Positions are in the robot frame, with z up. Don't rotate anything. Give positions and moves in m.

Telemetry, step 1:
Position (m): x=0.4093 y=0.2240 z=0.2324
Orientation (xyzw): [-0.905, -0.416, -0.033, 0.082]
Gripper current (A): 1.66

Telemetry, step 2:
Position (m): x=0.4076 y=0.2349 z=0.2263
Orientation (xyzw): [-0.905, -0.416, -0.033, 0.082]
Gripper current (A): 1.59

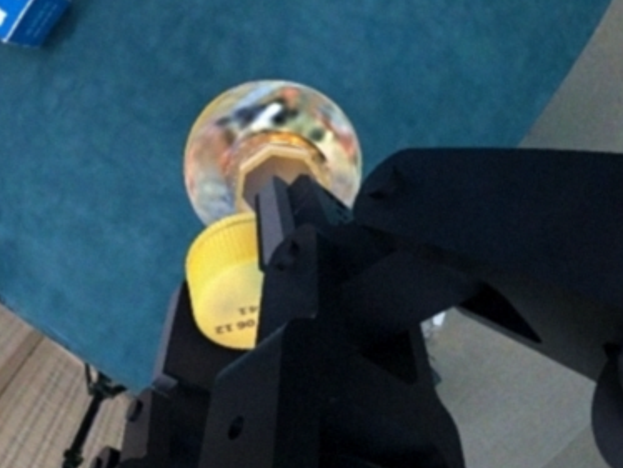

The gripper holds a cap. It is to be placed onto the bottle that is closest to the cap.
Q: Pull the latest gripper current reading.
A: 1.59 A
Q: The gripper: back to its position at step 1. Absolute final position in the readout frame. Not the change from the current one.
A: x=0.4093 y=0.2240 z=0.2324
